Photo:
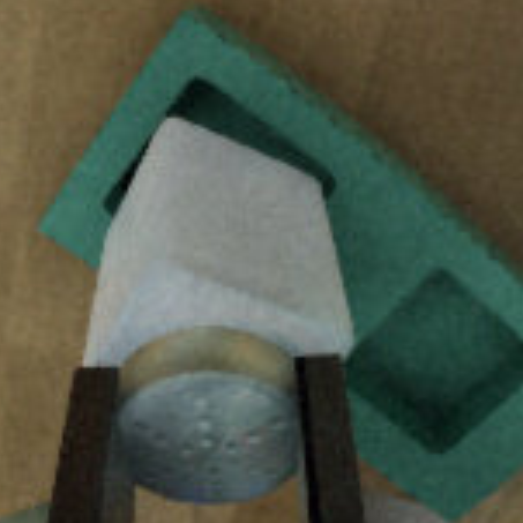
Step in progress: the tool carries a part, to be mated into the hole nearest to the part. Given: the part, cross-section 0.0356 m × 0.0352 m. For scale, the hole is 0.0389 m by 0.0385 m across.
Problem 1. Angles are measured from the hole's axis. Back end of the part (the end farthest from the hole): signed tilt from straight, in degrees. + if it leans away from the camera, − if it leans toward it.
10°
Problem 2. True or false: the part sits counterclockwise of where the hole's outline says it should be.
True.
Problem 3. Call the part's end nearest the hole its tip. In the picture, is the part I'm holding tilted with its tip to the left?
Yes
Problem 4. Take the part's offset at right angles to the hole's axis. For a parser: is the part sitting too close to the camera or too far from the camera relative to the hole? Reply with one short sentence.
It is too far from the camera.
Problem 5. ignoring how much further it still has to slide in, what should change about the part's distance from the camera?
make it closer
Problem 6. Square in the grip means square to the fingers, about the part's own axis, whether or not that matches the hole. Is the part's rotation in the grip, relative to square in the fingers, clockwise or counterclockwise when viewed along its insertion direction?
Clockwise
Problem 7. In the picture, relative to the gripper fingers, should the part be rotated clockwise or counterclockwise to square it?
It should be rotated counterclockwise.
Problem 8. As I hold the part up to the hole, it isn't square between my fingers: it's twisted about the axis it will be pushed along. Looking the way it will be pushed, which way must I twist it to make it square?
Counterclockwise
